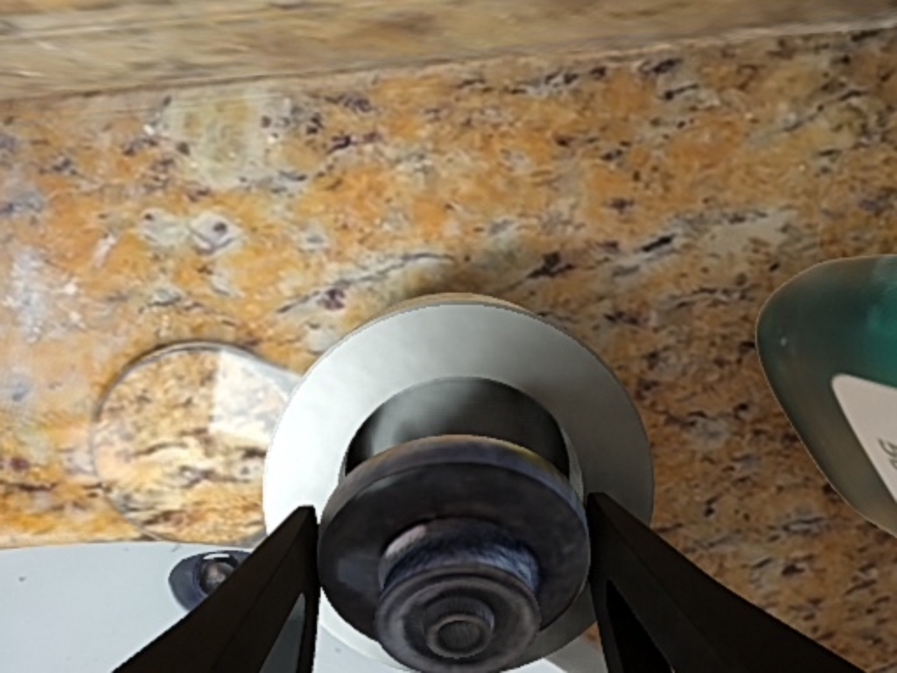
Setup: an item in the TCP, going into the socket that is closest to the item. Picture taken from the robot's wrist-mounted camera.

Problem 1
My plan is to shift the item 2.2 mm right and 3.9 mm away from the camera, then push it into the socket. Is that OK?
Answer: Not yet. That move goes the wrong way. Tilt the item's tail end 21° towards the camera, pivoting on its leading end. Shift the item 2.2 mm right and 3.9 mm towards the camera. Then guide it straight in.
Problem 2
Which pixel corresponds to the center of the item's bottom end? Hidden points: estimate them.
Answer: (453, 543)
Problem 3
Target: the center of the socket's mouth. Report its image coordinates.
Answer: (460, 497)
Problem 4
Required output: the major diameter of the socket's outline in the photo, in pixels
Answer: 246
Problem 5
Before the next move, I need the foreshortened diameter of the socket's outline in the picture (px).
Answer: 235
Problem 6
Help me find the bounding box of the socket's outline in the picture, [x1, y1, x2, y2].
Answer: [336, 376, 582, 612]
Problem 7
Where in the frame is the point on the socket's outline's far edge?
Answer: (471, 612)
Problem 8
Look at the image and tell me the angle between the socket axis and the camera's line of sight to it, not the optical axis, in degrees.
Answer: 22
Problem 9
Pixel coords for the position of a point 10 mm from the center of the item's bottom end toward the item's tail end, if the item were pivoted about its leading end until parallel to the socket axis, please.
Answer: (455, 570)
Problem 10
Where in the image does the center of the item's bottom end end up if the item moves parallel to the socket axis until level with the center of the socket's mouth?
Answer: (451, 516)
